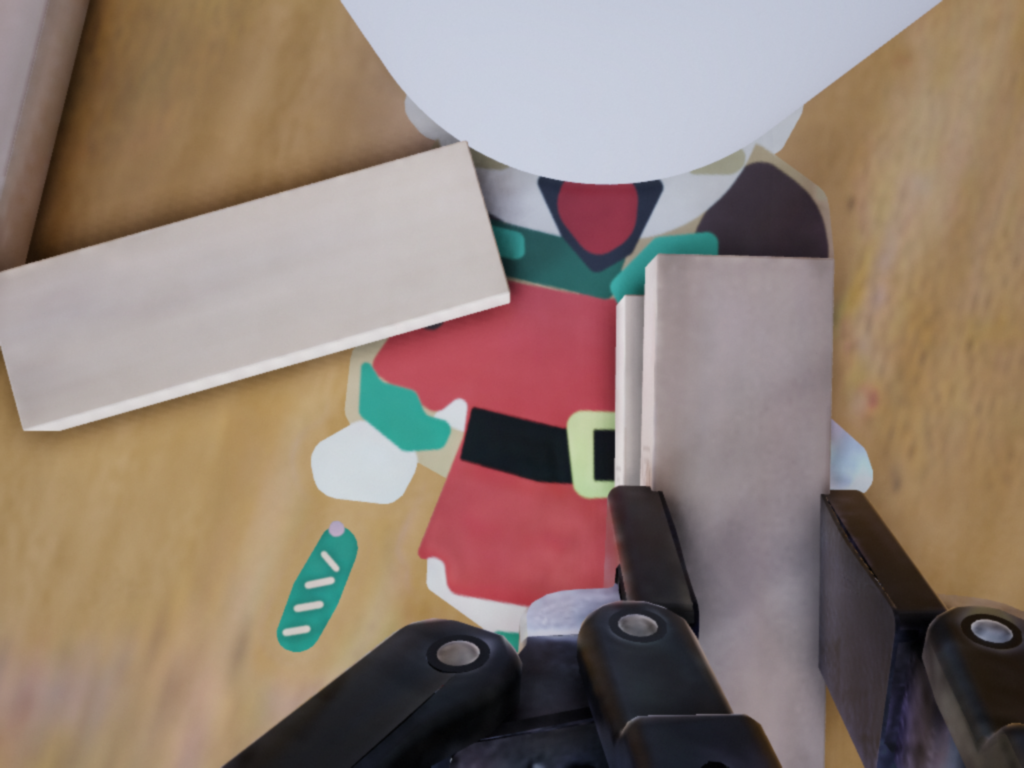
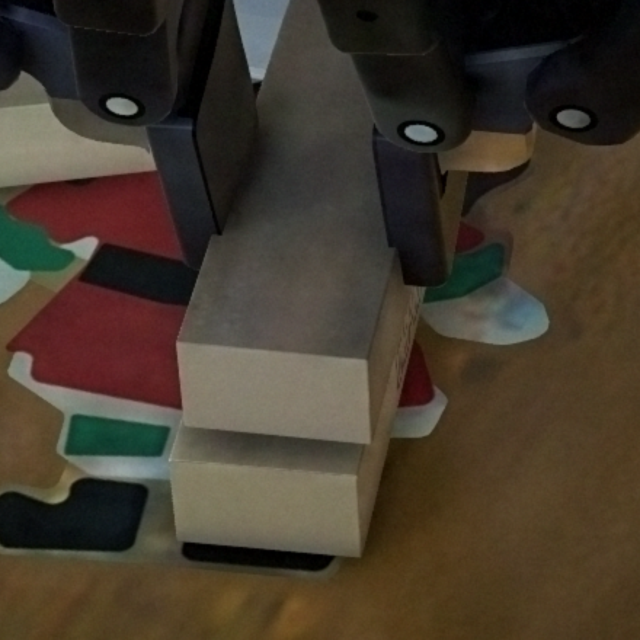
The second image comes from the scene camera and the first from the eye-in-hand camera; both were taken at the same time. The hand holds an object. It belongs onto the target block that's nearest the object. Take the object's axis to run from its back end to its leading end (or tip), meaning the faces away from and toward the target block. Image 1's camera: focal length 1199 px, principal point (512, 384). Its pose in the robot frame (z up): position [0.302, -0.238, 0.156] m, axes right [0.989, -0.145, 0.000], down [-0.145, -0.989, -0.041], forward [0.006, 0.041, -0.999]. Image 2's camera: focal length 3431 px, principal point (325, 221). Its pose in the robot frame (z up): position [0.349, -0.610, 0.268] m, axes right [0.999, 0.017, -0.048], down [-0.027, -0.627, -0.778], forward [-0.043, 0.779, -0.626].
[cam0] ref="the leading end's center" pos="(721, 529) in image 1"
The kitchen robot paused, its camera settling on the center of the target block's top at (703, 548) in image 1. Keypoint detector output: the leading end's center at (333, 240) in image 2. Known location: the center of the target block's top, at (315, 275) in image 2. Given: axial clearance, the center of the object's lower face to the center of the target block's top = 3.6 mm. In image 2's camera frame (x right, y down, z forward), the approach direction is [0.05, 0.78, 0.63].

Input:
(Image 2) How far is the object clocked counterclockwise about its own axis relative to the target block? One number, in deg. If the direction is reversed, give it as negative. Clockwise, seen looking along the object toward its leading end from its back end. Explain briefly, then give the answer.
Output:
Across its leading end, its midline runs from (245, 233) to (422, 248)
Matched to the target block, that would run from (245, 233) to (423, 247)
So it's rolled about 1° clockwise
=> -1
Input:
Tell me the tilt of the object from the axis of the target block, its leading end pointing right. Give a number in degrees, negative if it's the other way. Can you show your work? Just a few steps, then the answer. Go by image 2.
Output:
Leading end at (333, 240)
10 mm back along its center line: (330, 182)
If it were straight, that would be at (330, 181)
The difference has a component of 0.0 px right
At about 7.62 px/mm, that's 0.0 / 7.62 = 0.0 mm
Its back end leans asin(0.0 / 10) = 0° that way
=> 0
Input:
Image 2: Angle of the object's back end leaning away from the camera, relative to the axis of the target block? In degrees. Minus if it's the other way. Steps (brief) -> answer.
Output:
Leading end at (333, 240)
10 mm back along its center line: (330, 182)
If it were straight, that would be at (330, 181)
The difference has a component of 0.8 px closer to the camera
At about 4.7 px/mm, that's 0.8 / 4.7 = 0.2 mm
Its back end leans asin(0.2 / 10) = 1° that way, so its leading end points farther from the camera
=> -1
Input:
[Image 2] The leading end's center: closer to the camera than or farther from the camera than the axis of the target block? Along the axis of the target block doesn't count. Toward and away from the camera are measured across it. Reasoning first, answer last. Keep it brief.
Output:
Leading end at (333, 240), target block at (315, 275)
Gap along the axis ≈ 3.6 mm
Pushed straight on, it lands at (335, 261)
Its miss has a component of 12.9 px farther from the camera
Scale that way ≈ 4.77 px/mm
Offset = 12.9 / 4.77 = 2.7 mm
=> farther
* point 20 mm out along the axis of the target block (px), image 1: (727, 563)
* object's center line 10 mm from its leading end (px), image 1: (734, 536)
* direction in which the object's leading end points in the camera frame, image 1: [0.00, 0.02, 1.00]
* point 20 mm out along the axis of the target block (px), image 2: (308, 156)
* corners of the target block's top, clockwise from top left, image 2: (278, 98), (450, 110), (358, 478), (164, 461)
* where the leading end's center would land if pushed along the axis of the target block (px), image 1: (717, 527)
